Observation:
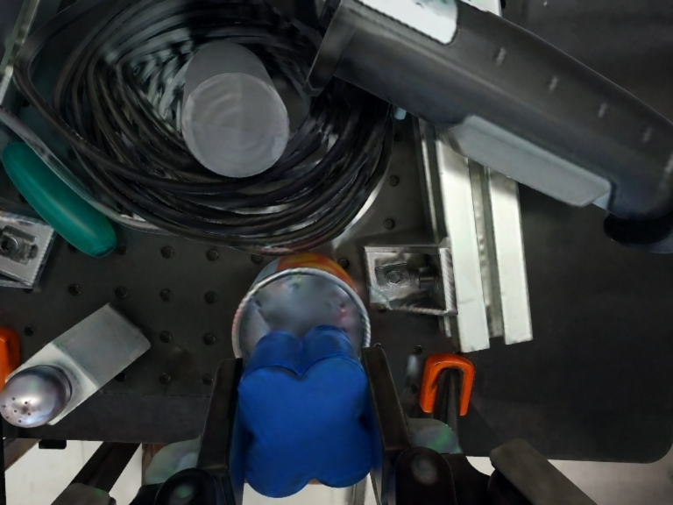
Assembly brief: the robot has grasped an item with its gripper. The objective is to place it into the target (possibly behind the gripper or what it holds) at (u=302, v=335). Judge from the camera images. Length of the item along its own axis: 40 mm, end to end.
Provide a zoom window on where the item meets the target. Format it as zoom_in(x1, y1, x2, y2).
zoom_in(170, 175, 500, 505)
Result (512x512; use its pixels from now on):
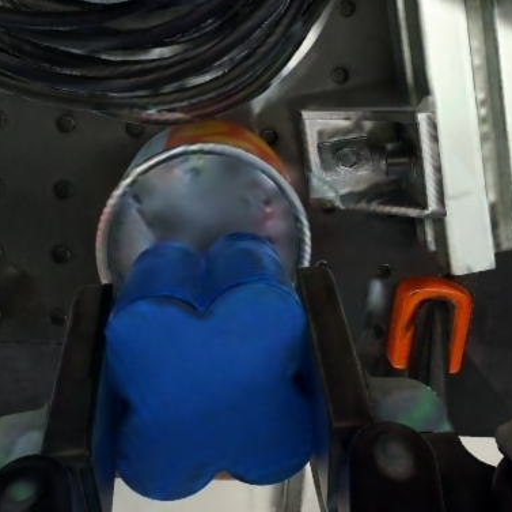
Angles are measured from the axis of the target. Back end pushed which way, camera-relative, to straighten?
Away from the camera.
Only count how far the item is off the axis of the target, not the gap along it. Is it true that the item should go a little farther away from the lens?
No
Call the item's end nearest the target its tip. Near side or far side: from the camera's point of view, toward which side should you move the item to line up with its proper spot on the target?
Near side
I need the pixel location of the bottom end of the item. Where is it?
(209, 313)
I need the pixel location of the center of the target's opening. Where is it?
(204, 249)
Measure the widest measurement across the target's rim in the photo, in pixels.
192 px
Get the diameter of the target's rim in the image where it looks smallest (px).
183 px
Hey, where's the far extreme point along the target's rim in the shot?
(204, 339)
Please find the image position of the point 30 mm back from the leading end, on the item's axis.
(211, 367)
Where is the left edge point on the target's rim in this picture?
(106, 250)
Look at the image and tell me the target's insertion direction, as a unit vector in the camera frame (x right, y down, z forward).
[-0.08, -0.15, 0.99]
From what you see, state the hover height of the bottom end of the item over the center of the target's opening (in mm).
41.3 mm
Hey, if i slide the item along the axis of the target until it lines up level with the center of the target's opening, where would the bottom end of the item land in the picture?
(209, 251)
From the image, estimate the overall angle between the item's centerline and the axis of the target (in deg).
6.0 deg
